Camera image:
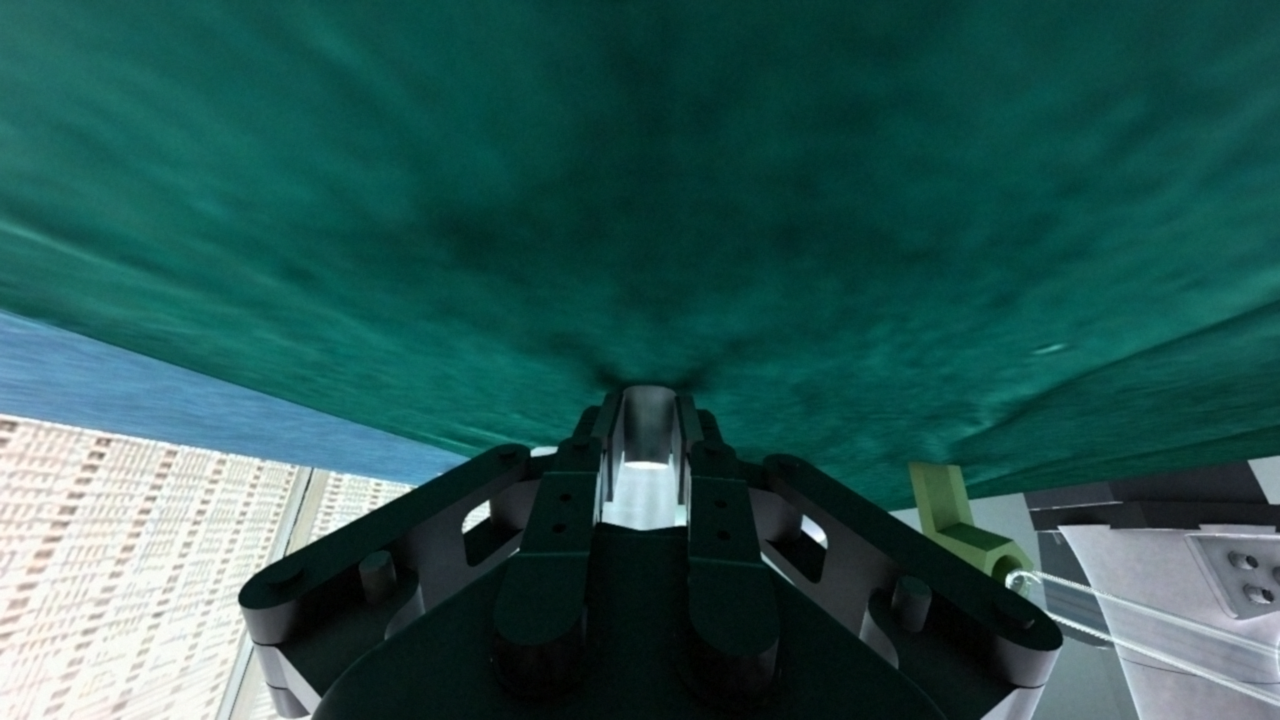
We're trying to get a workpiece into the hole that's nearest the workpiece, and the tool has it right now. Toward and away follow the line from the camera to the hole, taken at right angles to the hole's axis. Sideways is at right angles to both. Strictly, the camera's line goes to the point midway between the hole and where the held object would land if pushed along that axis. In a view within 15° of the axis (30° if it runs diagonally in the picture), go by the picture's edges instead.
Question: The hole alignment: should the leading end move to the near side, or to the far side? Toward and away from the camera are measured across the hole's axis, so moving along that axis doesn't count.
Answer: Far side
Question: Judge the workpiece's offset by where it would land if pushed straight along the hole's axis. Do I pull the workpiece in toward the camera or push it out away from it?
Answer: Push it out away from the camera, 13 mm.
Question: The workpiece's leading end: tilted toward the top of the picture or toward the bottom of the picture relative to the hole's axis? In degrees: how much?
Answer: 4° down
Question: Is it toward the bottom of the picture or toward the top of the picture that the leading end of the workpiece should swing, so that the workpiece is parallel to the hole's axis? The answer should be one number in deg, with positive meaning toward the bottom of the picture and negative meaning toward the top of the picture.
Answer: -4
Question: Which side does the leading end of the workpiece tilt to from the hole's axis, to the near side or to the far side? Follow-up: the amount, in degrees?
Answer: 1° to the near side
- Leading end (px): (1009, 581)
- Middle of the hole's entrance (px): (1007, 576)
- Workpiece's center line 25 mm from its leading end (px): (1070, 603)
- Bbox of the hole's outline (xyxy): [991, 554, 1024, 598]
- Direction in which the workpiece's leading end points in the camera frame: [-0.27, 0.11, 0.96]
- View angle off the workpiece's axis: 57°
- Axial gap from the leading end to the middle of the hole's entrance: 11 mm
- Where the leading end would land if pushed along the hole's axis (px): (988, 572)
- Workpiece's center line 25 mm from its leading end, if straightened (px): (1069, 607)
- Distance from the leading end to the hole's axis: 14 mm
